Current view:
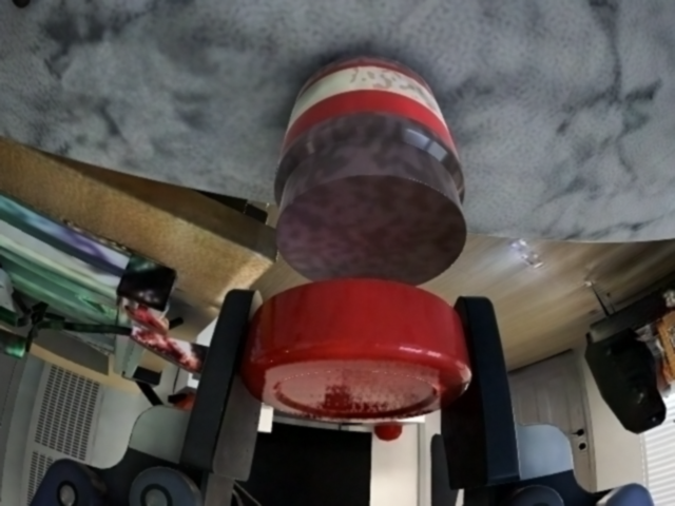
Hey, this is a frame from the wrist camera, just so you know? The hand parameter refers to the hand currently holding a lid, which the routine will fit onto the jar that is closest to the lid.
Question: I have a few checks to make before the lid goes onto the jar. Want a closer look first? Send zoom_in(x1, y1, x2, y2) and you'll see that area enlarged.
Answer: zoom_in(200, 50, 540, 390)
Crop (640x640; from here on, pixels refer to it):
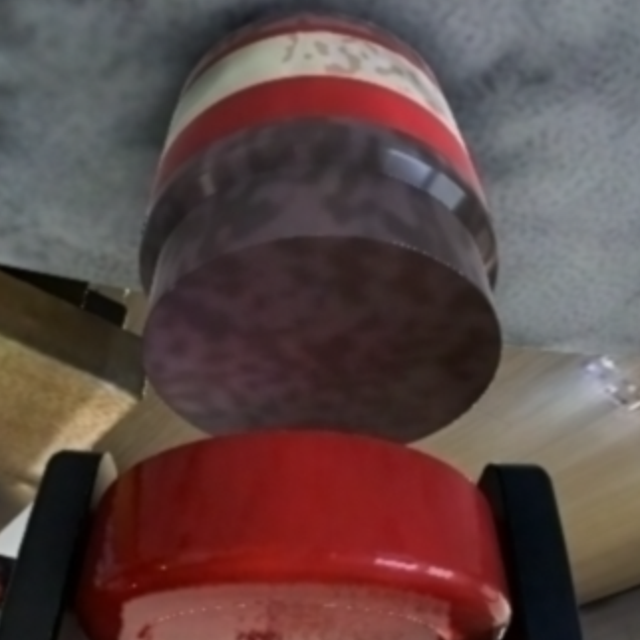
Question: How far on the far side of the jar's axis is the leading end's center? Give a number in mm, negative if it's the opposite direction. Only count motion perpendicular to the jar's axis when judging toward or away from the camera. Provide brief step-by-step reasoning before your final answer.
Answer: Leading end at x=293, y=548, jar at x=322, y=373
Gap along the axis ≈ 16.4 mm
Pushed straight on, it lands at x=296, y=423
Its miss has a component of 50.0 px to the far side
Scale that way ≈ 4.76 px/mm
Offset = 50.0 / 4.76 = 10.5 mm
Answer: 10.5
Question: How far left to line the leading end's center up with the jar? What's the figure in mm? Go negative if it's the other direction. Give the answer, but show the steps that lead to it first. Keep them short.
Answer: Leading end at x=293, y=548, jar at x=322, y=373
Gap along the axis ≈ 16.4 mm
Pushed straight on, it lands at x=296, y=423
Its miss has a component of 26.2 px left
Scale that way ≈ 8.59 px/mm
Offset = 26.2 / 8.59 = 3.1 mm
Answer: -3.1
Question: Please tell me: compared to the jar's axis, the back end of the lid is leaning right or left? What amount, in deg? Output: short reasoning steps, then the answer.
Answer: Leading end at x=293, y=548
10 mm back along its center line: x=291, y=633
If it were straight, that would be at x=291, y=636
The difference has a component of 0.6 px right
At about 9.64 px/mm, that's 0.6 / 9.64 = 0.1 mm
Its back end leans asin(0.1 / 10) = 1° that way, so its leading end points left
Answer: right, 1°
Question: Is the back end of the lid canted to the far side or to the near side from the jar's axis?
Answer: near side
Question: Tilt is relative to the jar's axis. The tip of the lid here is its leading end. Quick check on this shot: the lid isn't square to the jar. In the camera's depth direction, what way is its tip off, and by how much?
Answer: Away from the camera, 7°
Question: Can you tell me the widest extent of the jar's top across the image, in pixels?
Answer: 362 px
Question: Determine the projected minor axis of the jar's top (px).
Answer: 222 px
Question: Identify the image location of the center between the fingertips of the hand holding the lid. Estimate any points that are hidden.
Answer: x=298, y=493
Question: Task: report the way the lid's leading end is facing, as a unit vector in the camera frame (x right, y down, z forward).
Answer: [0.05, -0.74, 0.67]
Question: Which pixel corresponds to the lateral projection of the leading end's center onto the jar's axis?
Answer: x=323, y=511
